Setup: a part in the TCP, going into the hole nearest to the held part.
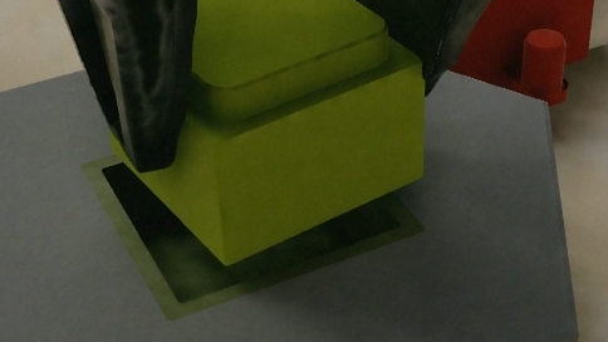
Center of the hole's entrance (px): (246,196)
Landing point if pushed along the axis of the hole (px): (267,189)

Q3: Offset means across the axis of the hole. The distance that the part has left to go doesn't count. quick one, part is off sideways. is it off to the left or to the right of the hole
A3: to the right

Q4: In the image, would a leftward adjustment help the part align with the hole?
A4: Yes

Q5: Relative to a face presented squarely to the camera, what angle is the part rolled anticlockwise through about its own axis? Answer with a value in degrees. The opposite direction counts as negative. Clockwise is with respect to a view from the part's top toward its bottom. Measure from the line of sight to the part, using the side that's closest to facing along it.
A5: +30
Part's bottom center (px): (265,164)
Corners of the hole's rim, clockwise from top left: (100,169), (301,108), (402,226), (179,304)
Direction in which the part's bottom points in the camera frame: [0.00, 0.80, 0.60]

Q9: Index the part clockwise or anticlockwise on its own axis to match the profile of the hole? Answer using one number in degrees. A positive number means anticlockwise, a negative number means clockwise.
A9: -8
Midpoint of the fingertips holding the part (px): (288,137)
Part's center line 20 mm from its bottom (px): (255,40)
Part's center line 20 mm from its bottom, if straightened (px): (255,41)

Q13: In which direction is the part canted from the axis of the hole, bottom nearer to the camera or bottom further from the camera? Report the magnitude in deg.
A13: Nearer, 1 deg

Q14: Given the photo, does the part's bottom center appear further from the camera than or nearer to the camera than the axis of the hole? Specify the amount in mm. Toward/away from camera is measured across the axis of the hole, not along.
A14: Further, 1.2 mm

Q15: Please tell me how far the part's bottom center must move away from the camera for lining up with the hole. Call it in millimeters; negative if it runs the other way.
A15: -1.2
